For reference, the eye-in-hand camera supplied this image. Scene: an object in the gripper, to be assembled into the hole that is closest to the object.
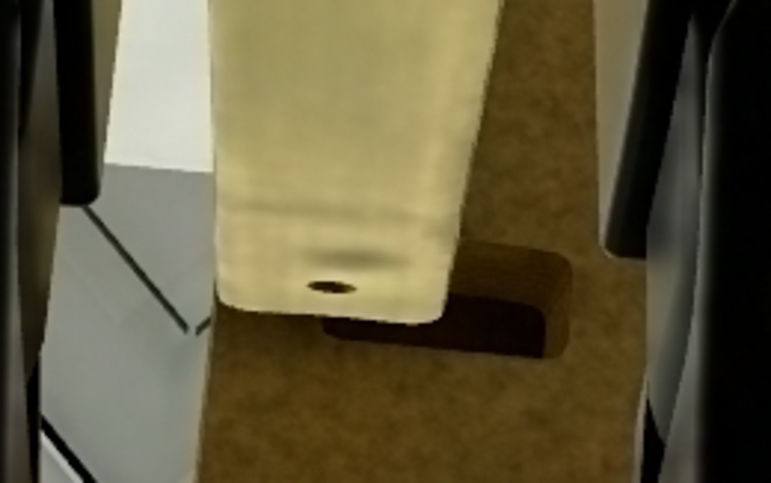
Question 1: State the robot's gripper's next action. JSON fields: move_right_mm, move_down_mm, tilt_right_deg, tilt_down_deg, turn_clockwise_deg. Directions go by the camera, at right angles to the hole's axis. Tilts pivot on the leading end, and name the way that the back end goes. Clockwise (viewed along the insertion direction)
{"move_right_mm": 11.7, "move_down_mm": 0.9, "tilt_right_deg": 0, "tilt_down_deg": 4, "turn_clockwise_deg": 1}
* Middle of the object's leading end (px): [331, 279]
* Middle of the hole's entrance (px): [447, 293]
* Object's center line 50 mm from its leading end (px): [343, 143]
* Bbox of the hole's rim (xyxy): [321, 232, 572, 359]
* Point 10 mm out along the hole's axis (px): [452, 277]
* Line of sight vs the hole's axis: 9 deg
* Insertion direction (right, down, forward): [-0.01, 0.32, 0.95]
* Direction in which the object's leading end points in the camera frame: [-0.01, 0.40, 0.92]

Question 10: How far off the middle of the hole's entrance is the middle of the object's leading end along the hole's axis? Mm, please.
Hard to tell from nearly end-on: roughly 0 to 30 mm. A side view would settle it.
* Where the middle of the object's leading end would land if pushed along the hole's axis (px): [331, 283]
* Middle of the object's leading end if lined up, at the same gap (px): [448, 289]
